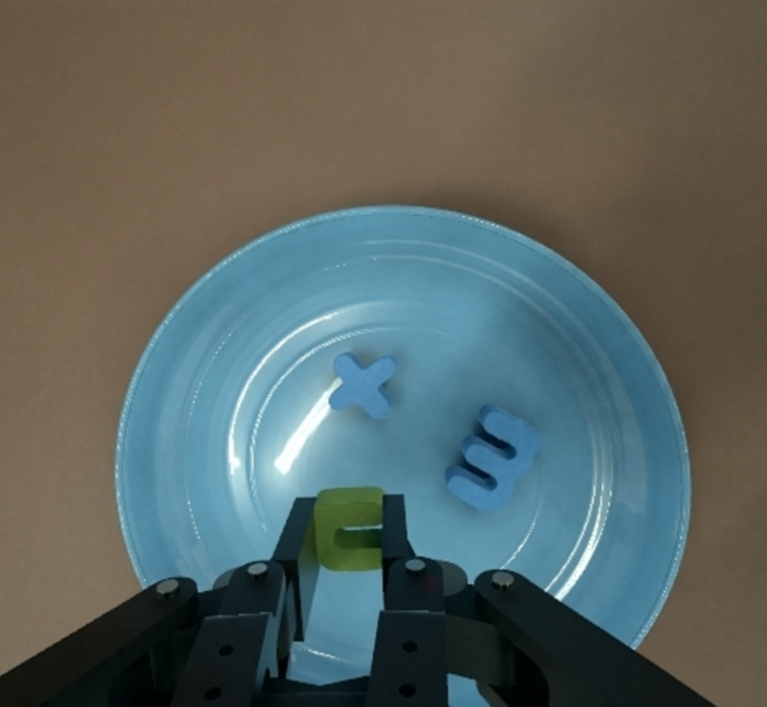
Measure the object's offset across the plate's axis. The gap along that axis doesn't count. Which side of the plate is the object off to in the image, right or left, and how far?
Left, 9.7 mm
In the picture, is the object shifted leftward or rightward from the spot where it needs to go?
It's shifted leftward.
